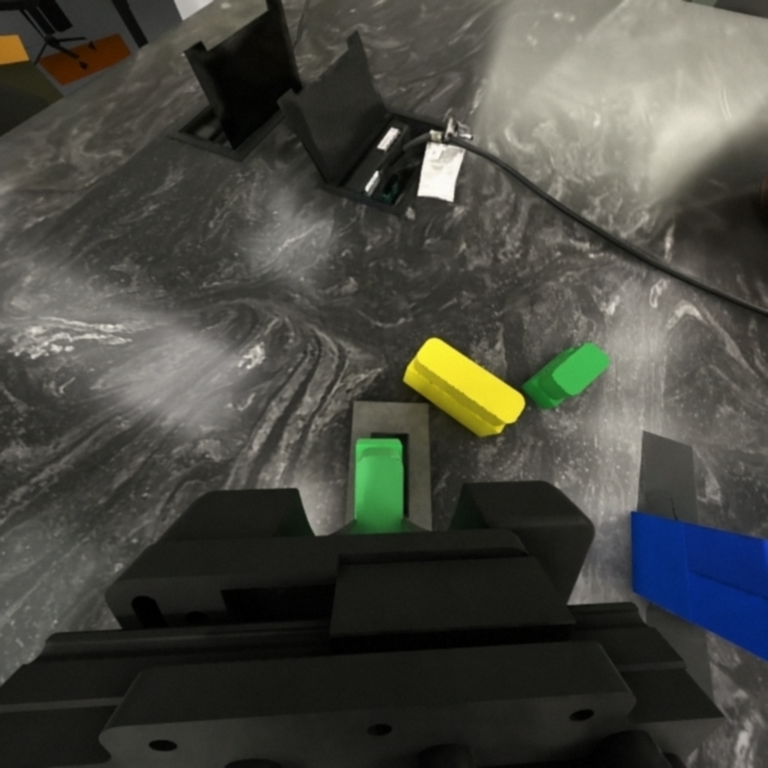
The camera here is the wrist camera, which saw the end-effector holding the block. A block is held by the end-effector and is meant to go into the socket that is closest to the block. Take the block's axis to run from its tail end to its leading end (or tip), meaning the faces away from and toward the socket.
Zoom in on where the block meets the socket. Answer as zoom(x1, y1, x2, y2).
zoom(230, 390, 420, 580)
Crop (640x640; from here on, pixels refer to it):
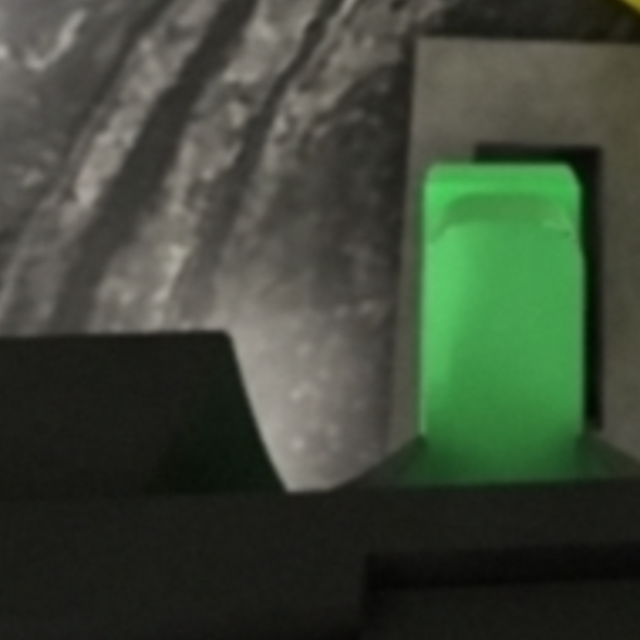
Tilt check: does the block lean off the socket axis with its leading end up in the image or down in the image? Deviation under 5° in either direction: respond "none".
up
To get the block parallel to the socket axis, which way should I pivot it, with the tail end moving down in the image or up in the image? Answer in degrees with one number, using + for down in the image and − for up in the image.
-16
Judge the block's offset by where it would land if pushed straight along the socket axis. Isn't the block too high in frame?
No
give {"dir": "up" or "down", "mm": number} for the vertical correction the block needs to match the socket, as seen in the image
{"dir": "up", "mm": 4.4}
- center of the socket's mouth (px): (535, 279)
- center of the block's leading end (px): (499, 305)
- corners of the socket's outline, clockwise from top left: (472, 141), (603, 146), (604, 432), (458, 428)
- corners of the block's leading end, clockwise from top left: (430, 163), (569, 163), (567, 448), (426, 450)
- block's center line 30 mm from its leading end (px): (502, 369)
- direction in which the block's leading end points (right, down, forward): [-0.05, 0.03, 1.00]
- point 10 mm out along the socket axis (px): (537, 282)
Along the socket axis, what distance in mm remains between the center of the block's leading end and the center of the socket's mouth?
Unclear from nearly end-on: probably 0 to 21 mm. A side view would help.
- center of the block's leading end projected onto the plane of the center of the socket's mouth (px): (498, 299)
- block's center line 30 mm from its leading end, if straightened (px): (499, 321)
